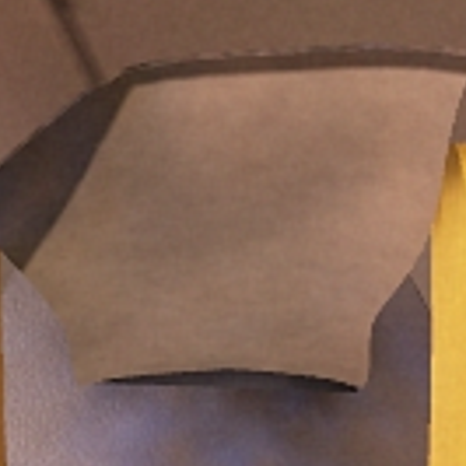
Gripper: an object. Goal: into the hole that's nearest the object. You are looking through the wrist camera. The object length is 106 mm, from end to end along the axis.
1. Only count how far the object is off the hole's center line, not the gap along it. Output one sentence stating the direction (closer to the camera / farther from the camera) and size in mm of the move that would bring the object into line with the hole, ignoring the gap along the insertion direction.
Move it 2.3 mm farther from the camera.
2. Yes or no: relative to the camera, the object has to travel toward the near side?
No
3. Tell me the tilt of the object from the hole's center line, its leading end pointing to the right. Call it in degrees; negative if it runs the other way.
5
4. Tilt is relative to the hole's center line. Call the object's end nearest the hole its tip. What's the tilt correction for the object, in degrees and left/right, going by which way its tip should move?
5° left
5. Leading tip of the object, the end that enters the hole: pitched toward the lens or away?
Away
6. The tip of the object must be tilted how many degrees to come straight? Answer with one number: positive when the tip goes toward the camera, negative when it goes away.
+2°
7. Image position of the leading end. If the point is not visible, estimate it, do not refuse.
(220, 377)
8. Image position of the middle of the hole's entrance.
(219, 373)
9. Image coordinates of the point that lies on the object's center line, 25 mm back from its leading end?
(221, 335)
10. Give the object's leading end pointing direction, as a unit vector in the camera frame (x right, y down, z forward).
[0.00, 0.35, 0.94]
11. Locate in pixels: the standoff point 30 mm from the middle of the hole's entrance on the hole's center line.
(235, 321)
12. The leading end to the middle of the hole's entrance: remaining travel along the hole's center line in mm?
4.7 mm
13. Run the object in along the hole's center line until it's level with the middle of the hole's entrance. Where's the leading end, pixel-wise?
(218, 384)
